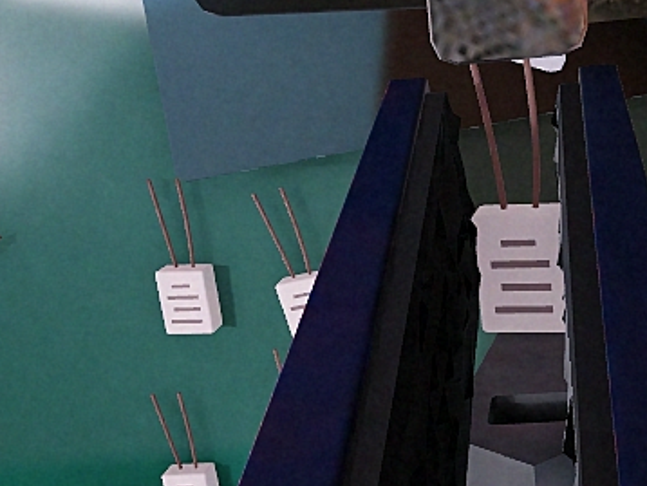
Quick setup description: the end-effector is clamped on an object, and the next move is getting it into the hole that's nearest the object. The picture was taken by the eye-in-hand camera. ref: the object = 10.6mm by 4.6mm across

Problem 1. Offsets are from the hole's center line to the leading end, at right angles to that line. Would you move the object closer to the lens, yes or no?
No

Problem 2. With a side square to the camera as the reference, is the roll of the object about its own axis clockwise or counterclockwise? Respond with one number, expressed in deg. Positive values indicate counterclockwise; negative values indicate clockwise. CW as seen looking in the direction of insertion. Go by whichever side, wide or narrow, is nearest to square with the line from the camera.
-11.3

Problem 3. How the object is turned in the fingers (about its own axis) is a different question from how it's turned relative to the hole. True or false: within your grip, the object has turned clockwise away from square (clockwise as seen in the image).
True

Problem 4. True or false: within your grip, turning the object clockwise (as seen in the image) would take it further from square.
True

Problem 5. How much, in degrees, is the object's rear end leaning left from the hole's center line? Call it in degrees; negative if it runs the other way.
-0.4

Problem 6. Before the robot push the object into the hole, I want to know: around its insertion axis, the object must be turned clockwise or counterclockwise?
Counterclockwise

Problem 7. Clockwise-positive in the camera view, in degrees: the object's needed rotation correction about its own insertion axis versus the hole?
-6.2°

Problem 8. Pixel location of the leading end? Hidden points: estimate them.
(529,325)

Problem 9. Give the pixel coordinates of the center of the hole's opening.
(537,407)

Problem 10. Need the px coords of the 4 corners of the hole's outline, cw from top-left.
(491,395), (585,390), (587,420), (486,425)

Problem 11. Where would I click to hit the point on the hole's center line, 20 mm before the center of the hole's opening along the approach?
(523,260)

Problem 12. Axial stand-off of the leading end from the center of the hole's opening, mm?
13 mm

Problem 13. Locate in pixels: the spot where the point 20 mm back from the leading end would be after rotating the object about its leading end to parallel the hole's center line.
(514,162)

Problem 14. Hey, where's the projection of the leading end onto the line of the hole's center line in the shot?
(529,317)
